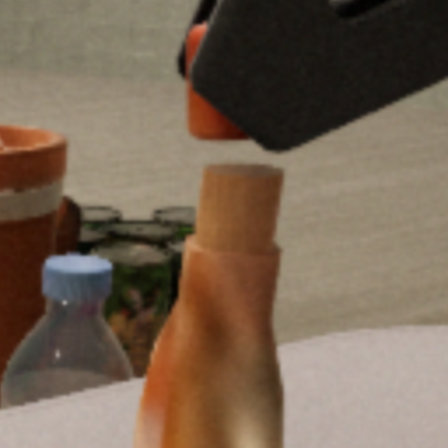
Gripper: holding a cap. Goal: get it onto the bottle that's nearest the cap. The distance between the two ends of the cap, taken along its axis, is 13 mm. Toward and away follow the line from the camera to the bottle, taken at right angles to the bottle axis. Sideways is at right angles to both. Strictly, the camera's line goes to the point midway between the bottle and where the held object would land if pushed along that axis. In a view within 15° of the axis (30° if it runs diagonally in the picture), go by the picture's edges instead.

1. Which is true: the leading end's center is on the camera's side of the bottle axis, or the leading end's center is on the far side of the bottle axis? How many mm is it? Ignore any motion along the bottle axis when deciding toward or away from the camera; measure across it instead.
Unclear from this view: somewhere between 4.0 mm to the camera's side and 6.0 mm to the far side. I'd look again from closer, or from another side.
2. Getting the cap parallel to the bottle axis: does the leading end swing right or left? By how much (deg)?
Left, 8 degrees
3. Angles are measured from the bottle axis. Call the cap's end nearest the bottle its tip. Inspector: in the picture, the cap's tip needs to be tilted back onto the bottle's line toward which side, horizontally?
Left
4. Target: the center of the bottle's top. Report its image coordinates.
(243, 169)
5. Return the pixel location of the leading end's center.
(241, 132)
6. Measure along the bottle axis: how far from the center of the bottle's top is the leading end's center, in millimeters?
3.8 mm
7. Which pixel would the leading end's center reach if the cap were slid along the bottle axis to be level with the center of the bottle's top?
(237, 163)
